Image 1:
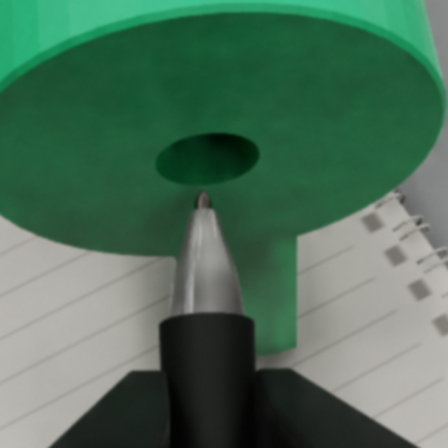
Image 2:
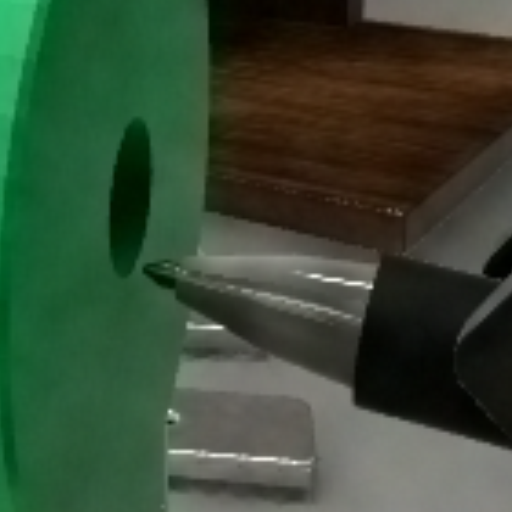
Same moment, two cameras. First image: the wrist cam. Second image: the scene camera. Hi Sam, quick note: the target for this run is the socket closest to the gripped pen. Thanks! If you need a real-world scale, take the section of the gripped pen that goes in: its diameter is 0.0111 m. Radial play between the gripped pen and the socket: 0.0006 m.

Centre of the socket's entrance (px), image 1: (207, 160)
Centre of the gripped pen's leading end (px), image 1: (202, 190)
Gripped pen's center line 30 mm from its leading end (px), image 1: (210, 439)
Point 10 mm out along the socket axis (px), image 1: (217, 237)
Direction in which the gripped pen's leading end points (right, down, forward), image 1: [-0.03, -0.95, 0.31]
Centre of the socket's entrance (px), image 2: (131, 197)
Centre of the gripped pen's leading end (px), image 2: (143, 268)
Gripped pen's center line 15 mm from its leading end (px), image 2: (345, 321)
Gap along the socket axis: 1.1 mm
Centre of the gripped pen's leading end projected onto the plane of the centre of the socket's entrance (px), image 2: (129, 266)
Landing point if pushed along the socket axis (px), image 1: (201, 182)
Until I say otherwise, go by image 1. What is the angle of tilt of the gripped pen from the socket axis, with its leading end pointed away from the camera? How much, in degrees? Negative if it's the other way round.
-4.7
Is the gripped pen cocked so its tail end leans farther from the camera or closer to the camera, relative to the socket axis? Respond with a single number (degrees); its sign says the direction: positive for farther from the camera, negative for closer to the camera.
+4.7
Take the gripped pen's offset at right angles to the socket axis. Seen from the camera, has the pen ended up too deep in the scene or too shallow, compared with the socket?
Too deep
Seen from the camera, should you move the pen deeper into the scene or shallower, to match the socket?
Shallower
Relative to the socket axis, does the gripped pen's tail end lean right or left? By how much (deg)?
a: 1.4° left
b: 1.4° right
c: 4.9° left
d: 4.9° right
c
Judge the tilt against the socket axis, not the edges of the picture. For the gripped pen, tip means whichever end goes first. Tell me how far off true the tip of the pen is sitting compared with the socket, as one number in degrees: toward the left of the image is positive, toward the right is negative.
-4.9°
